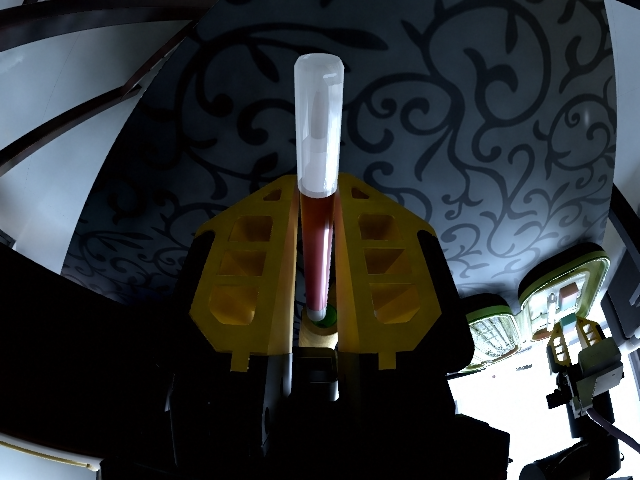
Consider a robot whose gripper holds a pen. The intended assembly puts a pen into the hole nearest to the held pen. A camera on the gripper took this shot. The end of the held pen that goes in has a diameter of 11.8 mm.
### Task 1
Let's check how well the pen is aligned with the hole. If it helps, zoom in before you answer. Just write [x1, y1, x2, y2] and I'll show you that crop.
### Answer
[250, 270, 350, 370]
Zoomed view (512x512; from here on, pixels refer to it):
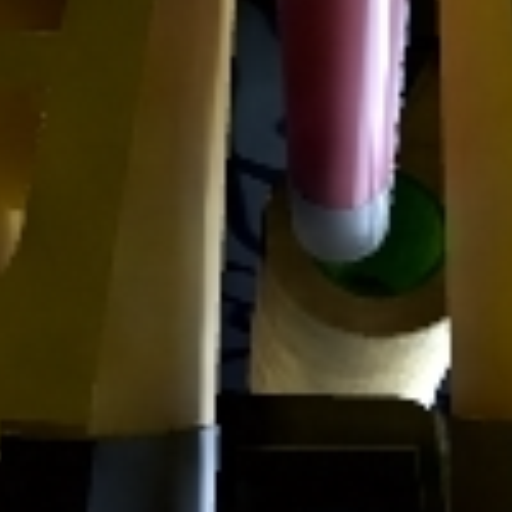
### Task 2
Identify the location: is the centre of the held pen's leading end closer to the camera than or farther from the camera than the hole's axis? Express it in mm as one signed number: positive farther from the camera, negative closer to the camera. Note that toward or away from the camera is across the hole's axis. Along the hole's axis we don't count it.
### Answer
-1
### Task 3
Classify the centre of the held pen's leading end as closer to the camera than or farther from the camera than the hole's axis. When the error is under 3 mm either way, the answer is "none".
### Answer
none
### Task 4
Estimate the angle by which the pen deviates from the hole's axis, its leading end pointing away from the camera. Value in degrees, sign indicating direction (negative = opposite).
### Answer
1.5
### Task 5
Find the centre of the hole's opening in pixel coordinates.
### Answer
(378,231)
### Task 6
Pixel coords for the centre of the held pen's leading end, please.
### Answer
(339,222)
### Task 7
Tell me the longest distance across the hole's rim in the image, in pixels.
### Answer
130 px
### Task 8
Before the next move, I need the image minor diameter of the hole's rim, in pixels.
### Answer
116 px
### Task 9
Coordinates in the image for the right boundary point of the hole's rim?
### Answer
(442,244)
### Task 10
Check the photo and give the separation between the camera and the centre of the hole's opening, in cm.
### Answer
18.2 cm
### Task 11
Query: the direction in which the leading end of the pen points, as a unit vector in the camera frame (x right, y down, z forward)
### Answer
[-0.01, 0.62, 0.78]
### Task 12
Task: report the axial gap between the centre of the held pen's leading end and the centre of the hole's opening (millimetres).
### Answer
2 mm
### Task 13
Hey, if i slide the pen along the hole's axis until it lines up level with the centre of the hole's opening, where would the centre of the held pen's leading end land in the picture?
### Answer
(338,230)
